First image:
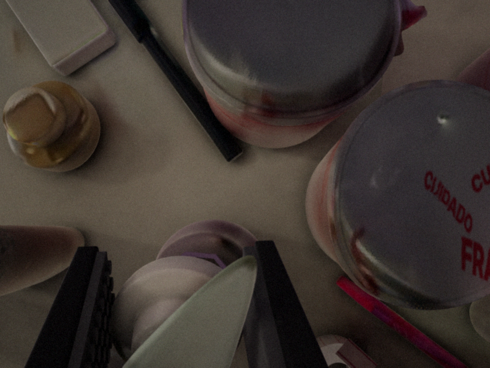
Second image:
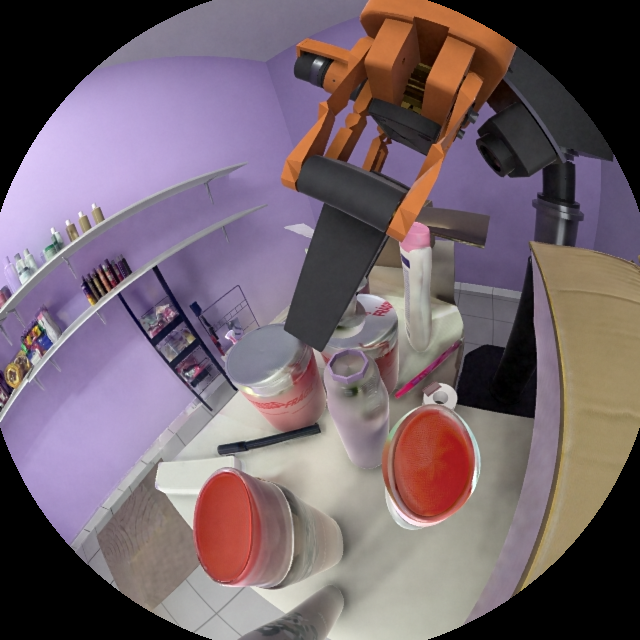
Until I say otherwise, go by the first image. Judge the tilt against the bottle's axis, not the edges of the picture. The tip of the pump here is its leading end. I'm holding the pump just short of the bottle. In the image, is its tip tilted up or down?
Up
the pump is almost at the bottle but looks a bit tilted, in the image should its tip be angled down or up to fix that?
its tip should be angled down.
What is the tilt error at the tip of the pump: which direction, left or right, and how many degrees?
Left, 4.8°
